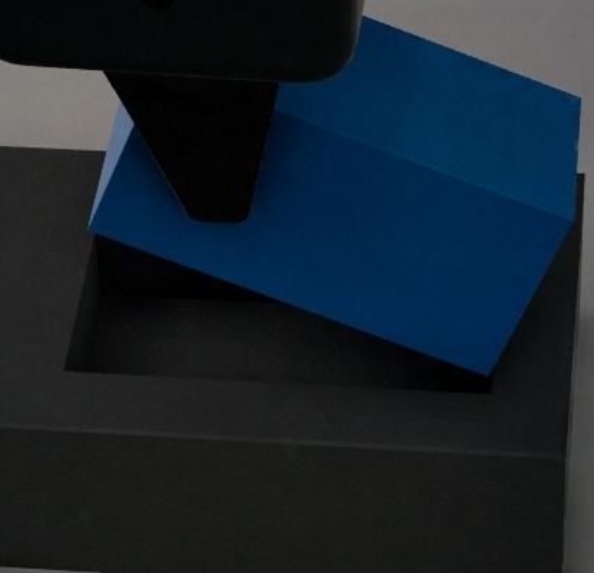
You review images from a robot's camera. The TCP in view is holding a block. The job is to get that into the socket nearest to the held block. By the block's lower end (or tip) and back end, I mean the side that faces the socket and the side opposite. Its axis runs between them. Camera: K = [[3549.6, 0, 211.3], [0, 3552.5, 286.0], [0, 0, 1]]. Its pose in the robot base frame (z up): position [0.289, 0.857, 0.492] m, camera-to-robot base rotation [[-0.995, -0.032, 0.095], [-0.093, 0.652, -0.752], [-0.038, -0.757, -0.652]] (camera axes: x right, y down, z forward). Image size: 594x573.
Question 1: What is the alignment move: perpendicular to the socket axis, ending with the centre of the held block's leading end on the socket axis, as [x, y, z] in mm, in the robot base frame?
[3.0, -2.4, 0.0]
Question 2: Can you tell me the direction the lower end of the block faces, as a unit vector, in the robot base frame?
[0.37, 0.05, -0.93]
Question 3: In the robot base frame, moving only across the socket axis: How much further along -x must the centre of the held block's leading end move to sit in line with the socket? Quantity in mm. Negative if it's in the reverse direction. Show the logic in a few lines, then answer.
Move right ≈ -2.8 mm, along [-1.00, -0.09, 0.00]
Move to the far side ≈ 2.7 mm, along [0.09, -1.00, 0.00]
x: -2.8 × -1.0 + 2.7 × 0.09 = 3.0 mm
Answer: -3.0
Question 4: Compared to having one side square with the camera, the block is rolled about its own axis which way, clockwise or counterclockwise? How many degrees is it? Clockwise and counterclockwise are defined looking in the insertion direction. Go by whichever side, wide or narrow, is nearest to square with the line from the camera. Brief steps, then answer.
Across its lower end, its midline runs from (102, 168) to (494, 313)
Square to the camera, that would run from (110, 148) to (489, 334)
So it's rolled about 10° counterclockwise
Answer: counterclockwise, 10°
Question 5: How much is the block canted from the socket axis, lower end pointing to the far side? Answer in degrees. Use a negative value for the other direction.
-1
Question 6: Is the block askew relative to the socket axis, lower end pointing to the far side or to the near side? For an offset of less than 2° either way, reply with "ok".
ok
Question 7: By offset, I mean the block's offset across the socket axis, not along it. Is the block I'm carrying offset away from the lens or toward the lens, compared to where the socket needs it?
It's offset toward the lens.
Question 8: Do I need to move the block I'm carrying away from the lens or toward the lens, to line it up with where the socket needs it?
I need to move it away from the lens.
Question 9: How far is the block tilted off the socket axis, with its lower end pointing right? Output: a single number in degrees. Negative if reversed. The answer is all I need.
-22
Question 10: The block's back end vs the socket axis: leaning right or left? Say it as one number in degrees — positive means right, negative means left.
22
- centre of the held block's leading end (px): (299, 241)
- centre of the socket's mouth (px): (287, 310)
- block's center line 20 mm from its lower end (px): (337, 163)
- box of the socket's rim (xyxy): [63, 232, 504, 394]
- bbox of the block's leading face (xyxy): [87, 109, 499, 377]
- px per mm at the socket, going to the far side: 3.4
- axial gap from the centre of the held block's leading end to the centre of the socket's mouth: 19.8 mm
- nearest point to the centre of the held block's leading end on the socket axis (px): (284, 232)
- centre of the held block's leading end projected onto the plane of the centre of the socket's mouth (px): (301, 319)
